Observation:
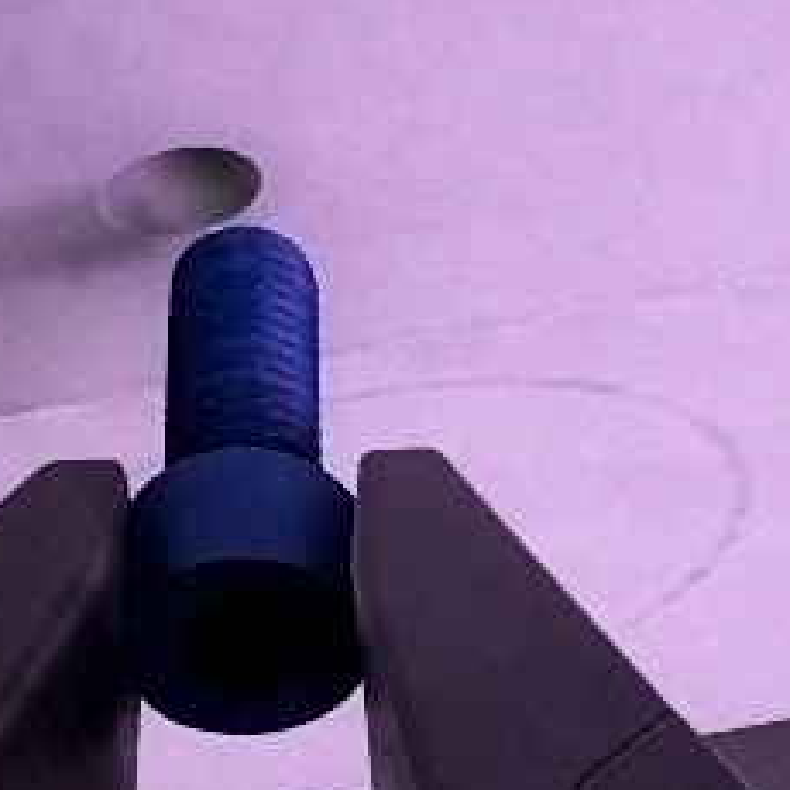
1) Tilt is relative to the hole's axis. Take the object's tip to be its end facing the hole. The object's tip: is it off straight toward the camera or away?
Away, by 21°.

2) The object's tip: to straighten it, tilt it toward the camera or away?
Toward, by 21°.

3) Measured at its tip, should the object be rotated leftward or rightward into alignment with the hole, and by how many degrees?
Leftward, 7°

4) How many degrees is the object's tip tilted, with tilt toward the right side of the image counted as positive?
7°

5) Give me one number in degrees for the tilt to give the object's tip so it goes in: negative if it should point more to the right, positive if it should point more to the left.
+7°

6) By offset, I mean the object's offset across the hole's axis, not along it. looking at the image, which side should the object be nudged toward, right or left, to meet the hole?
left

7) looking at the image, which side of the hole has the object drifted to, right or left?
right
